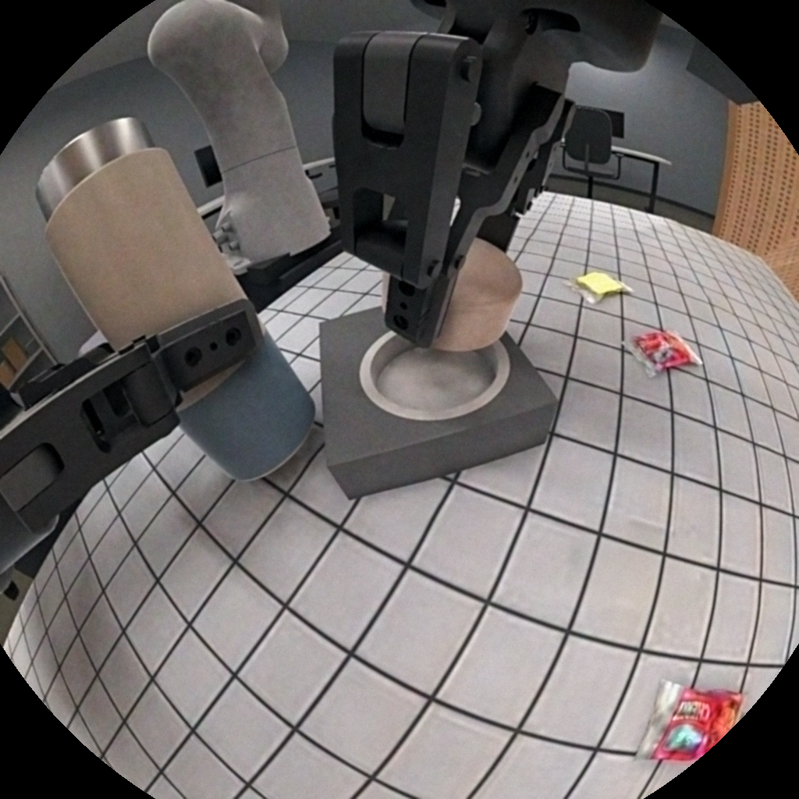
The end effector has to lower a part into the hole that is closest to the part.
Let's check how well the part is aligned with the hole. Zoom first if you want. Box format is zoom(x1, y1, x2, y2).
zoom(320, 230, 550, 460)
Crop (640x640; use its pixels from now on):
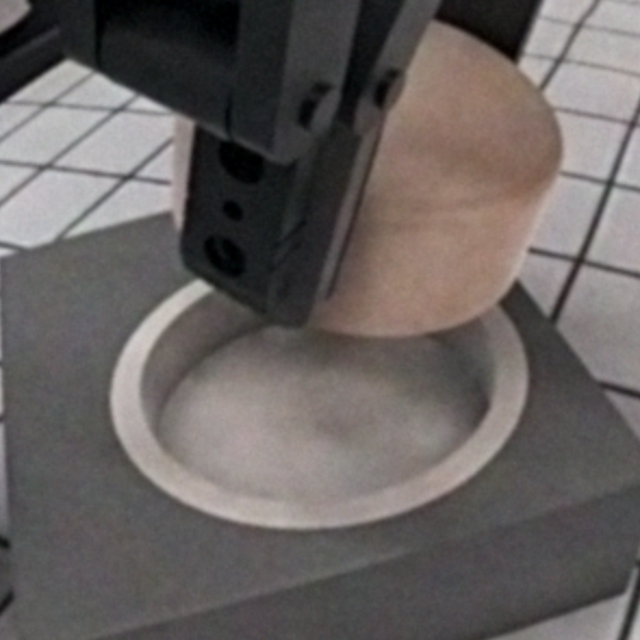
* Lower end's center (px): (350, 205)
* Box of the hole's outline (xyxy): [139, 259, 498, 500]
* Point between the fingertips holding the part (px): (363, 174)
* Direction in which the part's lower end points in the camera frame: [-0.07, 0.55, 0.83]
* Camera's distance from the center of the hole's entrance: 16.6 cm
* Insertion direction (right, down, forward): [0.15, 0.67, 0.73]
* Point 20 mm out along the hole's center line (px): (306, 274)
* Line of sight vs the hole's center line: 49 degrees
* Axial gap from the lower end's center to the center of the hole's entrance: 24.6 mm
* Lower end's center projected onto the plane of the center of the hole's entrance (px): (358, 313)

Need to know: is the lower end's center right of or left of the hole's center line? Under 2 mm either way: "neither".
Right

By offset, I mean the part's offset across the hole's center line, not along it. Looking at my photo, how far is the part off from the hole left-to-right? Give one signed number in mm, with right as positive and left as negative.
+8.8 mm

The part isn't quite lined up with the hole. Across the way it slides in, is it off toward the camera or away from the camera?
away

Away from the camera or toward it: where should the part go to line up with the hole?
Toward it

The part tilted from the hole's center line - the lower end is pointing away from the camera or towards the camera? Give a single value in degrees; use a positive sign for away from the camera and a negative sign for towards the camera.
+9

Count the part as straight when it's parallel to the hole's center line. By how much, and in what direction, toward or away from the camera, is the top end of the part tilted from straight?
9° toward the camera

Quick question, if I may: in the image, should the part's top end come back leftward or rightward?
It should come back 13° leftward.

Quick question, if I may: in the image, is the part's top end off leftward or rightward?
It is off 13° rightward.
